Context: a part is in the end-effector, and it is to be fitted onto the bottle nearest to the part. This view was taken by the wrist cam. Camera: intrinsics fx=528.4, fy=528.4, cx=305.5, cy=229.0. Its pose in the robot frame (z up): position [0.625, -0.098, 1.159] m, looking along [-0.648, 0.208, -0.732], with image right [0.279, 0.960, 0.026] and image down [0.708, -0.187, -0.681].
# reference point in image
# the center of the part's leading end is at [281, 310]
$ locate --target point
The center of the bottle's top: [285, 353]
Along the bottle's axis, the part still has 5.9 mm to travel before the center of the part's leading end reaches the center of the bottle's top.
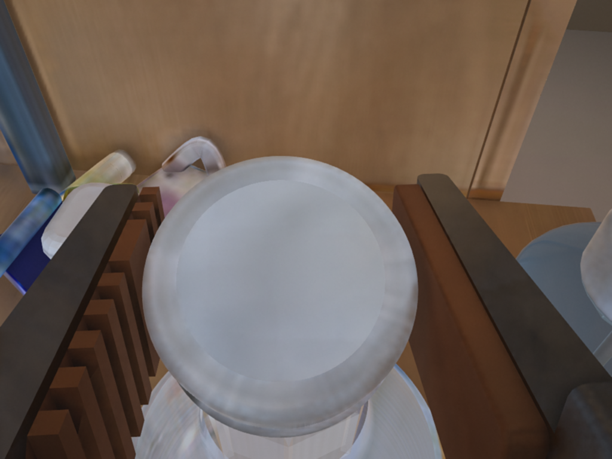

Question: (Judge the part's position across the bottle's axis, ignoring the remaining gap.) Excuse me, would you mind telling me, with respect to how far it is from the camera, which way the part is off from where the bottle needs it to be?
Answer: Too far from the camera
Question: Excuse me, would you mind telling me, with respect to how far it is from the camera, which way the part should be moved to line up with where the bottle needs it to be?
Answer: Nearer the camera
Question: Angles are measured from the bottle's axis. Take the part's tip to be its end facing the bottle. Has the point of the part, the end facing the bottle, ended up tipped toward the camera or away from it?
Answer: Away from it
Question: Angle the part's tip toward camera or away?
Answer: toward
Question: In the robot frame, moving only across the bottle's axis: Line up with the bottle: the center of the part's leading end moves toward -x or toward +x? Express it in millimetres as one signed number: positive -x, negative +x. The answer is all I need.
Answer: -2.8
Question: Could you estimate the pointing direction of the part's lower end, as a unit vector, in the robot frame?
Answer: [-0.37, 0.09, -0.93]
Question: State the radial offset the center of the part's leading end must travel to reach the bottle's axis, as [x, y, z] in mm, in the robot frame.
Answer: [2.8, -0.3, 0.0]
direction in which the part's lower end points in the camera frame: [-0.04, 0.35, 0.93]
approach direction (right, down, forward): [-0.03, 0.68, 0.73]
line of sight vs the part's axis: 12 deg
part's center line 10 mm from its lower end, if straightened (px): [281, 260]
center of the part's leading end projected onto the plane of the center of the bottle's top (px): [282, 335]
